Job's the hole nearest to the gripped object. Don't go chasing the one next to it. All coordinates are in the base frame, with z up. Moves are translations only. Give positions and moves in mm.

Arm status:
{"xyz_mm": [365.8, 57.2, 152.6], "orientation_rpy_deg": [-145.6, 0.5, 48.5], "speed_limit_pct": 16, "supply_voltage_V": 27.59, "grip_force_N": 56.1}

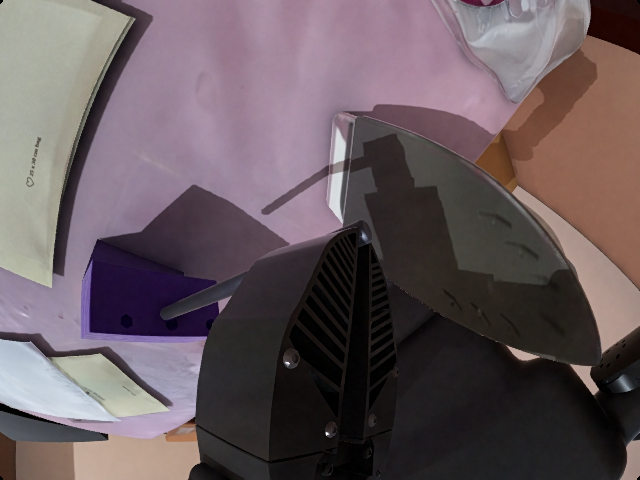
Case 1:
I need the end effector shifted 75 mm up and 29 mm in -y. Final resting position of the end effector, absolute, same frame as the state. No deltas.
[365.8, 28.2, 227.6]
